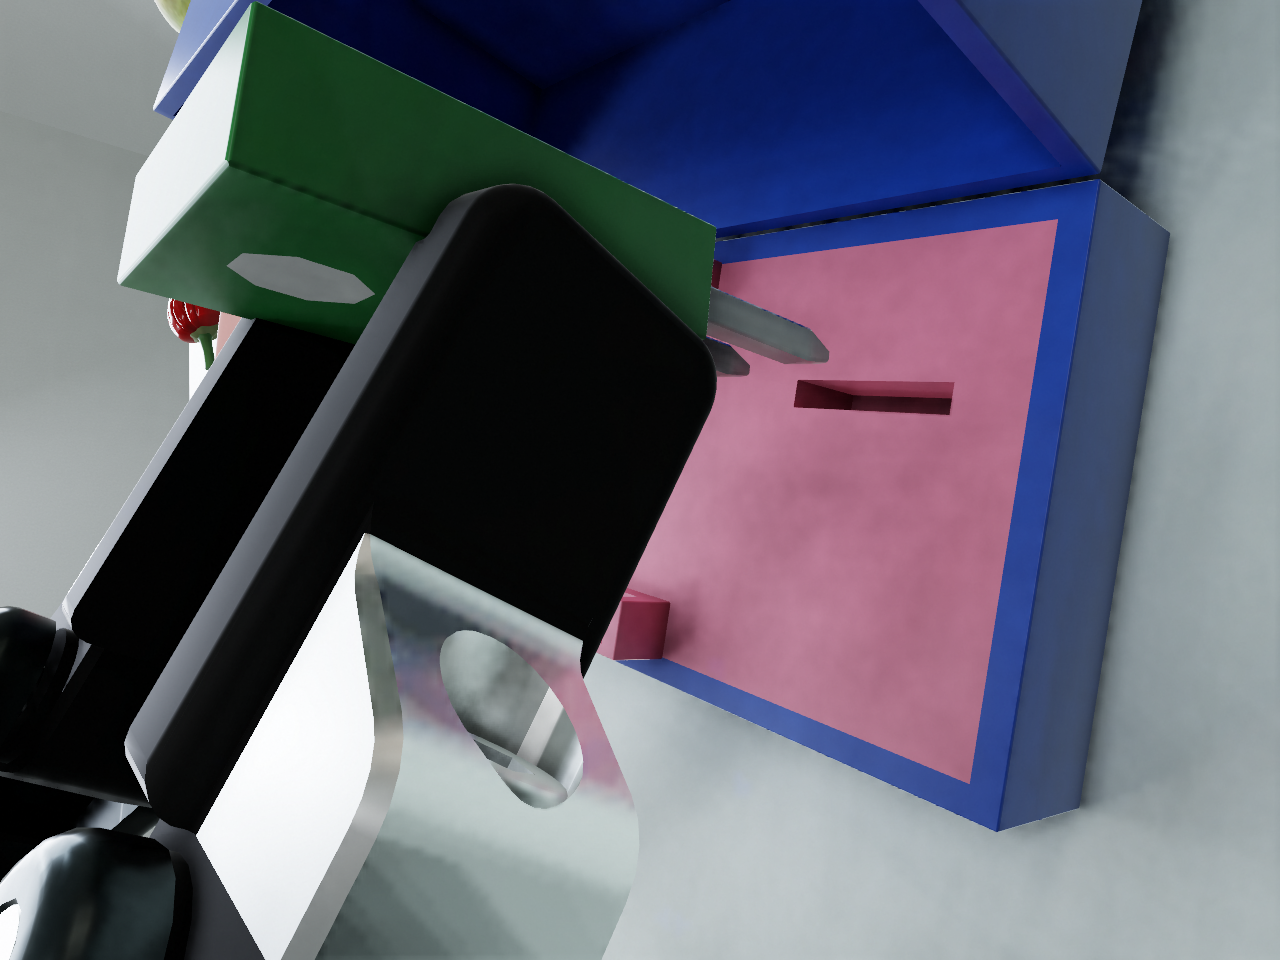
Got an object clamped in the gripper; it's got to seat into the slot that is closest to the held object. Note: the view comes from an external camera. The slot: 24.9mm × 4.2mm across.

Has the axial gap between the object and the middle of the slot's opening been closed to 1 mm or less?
No
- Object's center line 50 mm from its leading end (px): [237, 192]
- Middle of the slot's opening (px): [867, 395]
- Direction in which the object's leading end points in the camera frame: [0.76, 0.16, 0.64]
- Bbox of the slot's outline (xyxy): [795, 379, 953, 414]
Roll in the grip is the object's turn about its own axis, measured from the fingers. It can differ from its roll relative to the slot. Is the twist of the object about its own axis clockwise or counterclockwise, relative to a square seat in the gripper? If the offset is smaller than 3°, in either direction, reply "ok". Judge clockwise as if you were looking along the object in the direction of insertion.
Counterclockwise
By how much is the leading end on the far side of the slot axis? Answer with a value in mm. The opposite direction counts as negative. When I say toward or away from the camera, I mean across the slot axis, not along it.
-7.3
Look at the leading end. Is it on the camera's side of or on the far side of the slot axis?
Camera's side
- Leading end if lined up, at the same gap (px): [703, 349]
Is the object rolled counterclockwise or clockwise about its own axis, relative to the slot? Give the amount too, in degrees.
Counterclockwise, 8°
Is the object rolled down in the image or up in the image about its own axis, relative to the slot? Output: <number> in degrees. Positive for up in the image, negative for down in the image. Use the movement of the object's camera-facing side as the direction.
8
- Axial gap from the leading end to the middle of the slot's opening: 29.8 mm
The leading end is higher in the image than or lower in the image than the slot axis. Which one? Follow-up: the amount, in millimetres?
Lower, 0.9 mm
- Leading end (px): [746, 370]
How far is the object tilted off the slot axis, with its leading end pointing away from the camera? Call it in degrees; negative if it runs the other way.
0
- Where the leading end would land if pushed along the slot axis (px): [910, 415]
